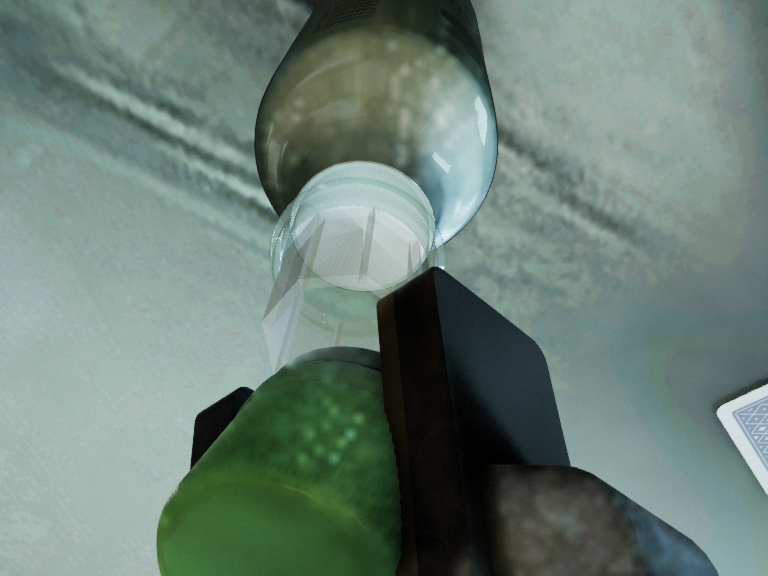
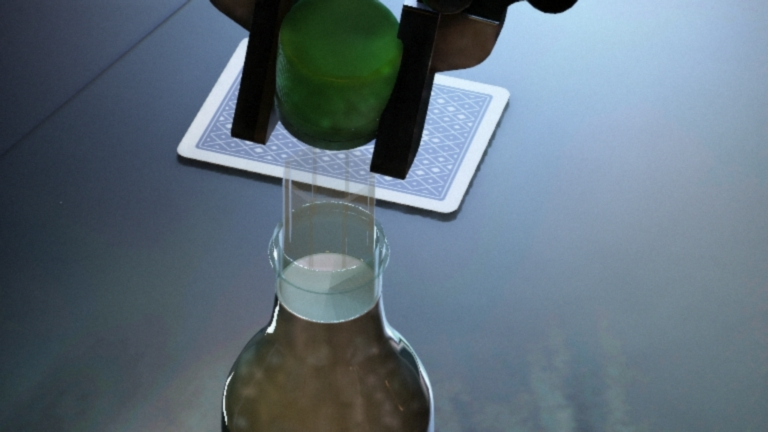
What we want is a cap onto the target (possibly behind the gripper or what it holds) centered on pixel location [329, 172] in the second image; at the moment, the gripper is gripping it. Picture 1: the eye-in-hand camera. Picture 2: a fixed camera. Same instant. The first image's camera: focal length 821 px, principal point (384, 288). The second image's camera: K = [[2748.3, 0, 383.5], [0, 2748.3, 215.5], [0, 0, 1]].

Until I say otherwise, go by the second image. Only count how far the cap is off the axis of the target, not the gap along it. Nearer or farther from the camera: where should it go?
nearer
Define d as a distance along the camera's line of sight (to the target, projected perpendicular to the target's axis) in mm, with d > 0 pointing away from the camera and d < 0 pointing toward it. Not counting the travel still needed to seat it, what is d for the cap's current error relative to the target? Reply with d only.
4.8
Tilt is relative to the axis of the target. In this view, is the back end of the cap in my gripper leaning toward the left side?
No
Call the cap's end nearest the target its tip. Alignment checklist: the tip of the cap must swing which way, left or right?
right
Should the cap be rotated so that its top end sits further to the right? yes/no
no
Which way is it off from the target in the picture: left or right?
Right
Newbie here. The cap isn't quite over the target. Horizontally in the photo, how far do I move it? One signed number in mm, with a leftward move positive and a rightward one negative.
+0.8 mm
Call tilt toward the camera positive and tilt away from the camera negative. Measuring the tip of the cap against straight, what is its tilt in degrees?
-15°
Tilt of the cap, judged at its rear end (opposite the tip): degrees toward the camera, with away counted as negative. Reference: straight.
15°
